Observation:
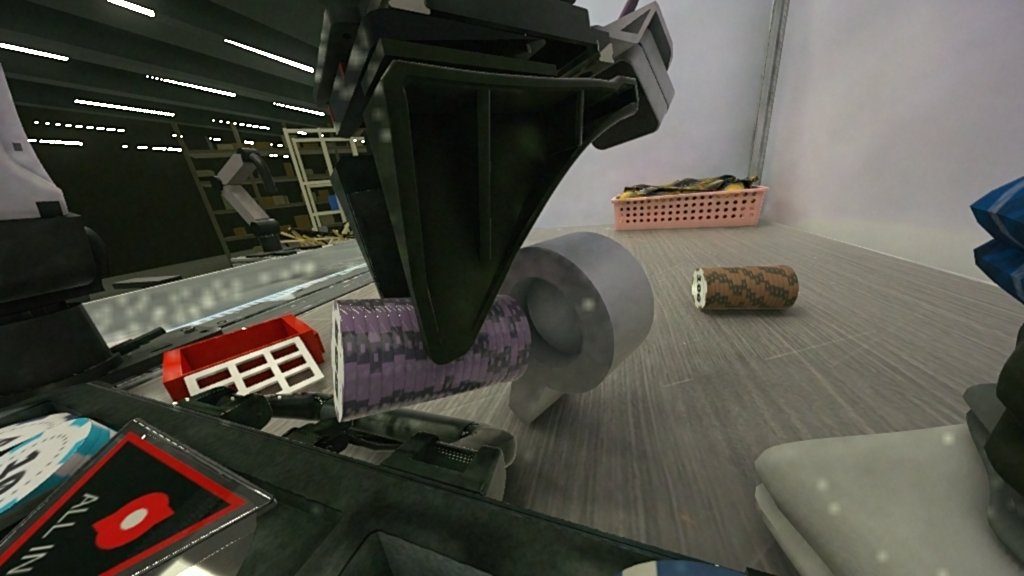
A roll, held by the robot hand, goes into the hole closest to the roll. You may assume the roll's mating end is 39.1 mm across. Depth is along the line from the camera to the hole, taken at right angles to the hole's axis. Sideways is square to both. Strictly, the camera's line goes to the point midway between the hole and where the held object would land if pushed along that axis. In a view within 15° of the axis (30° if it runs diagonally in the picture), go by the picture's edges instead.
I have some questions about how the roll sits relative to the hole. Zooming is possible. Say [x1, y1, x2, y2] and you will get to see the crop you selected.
[260, 190, 610, 540]
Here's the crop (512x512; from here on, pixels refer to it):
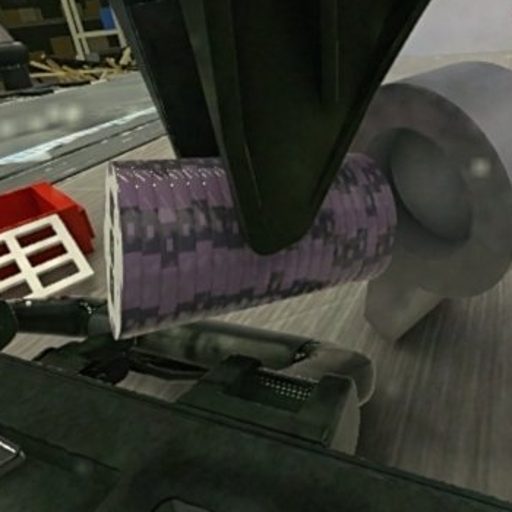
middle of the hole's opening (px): [411, 194]
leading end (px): [357, 215]
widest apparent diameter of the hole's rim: 144 px
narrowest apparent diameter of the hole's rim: 95 px
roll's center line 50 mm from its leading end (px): [190, 238]
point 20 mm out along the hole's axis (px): [364, 221]
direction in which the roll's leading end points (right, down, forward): [0.81, -0.01, 0.58]
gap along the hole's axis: 11.8 mm
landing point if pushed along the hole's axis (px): [383, 201]
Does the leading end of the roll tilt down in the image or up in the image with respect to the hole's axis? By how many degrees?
down, 17.4 deg
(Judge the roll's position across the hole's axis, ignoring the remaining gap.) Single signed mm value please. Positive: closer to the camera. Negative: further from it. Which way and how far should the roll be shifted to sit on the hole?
13.6
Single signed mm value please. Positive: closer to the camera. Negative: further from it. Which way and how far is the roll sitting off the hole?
-13.6
